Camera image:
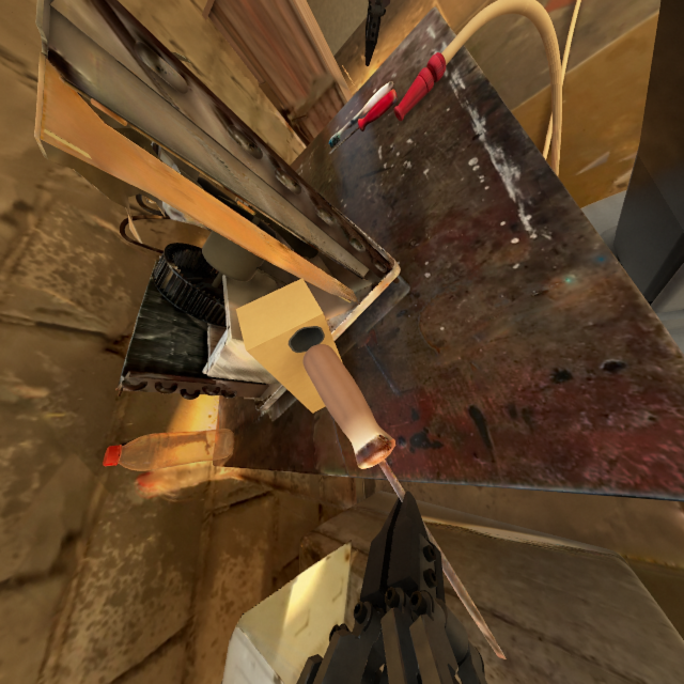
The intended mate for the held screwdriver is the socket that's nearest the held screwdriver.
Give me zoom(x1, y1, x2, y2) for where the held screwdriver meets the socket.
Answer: zoom(210, 320, 440, 550)
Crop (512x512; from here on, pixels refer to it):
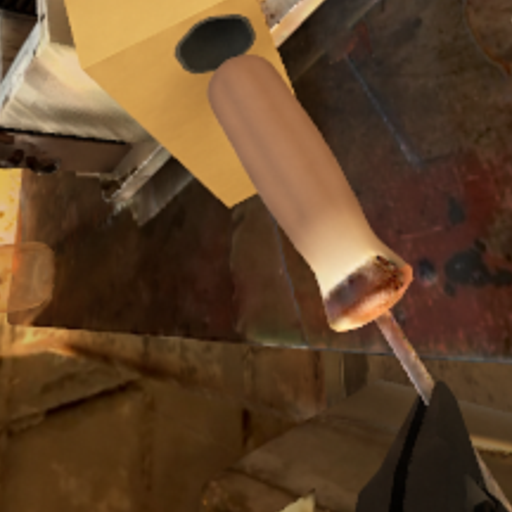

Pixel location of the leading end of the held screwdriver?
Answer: (232, 70)

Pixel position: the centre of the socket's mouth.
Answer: (216, 45)

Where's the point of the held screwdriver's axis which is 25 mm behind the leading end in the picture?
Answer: (261, 117)

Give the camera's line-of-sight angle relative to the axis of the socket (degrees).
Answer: 51

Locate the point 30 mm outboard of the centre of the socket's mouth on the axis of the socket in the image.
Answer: (241, 97)

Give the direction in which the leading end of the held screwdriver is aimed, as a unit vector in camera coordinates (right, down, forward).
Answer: [-0.52, -0.72, 0.47]

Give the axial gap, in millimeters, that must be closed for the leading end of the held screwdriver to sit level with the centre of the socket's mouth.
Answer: 16.4 mm

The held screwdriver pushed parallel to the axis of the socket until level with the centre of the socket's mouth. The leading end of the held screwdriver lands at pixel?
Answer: (219, 42)

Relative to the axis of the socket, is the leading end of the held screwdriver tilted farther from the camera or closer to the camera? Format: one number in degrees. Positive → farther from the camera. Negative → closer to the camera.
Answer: -6

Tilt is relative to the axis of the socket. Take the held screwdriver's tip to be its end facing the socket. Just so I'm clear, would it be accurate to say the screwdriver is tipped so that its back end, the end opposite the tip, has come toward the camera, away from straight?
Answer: No

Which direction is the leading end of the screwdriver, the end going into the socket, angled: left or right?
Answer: left

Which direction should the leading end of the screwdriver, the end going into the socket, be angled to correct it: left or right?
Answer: right

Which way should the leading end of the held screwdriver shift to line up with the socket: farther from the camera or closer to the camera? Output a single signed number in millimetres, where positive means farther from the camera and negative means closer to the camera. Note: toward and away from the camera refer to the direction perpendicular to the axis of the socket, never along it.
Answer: +0.7
